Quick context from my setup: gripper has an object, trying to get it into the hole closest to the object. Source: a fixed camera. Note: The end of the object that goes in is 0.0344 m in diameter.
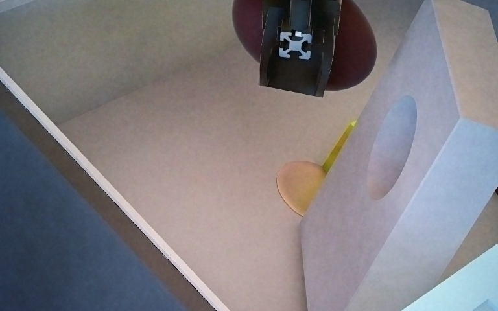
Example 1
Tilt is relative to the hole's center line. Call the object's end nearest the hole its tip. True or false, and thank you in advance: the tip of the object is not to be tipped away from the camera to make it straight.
True

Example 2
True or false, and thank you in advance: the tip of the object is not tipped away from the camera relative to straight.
False

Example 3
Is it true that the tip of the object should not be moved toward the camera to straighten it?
No

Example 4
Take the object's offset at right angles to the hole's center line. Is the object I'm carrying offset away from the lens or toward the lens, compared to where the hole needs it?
It's offset away from the lens.

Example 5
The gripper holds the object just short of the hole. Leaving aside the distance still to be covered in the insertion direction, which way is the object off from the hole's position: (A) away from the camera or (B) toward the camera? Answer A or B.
A

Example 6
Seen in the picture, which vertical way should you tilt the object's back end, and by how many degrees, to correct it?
Down, 11.7°

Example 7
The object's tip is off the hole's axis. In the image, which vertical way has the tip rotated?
Down

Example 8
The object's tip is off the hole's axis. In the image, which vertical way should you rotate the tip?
Up

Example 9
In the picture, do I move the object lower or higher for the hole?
Move it lower in the picture.

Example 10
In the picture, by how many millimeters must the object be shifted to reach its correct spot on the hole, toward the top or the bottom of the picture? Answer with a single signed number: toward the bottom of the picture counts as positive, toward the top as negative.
+24 mm
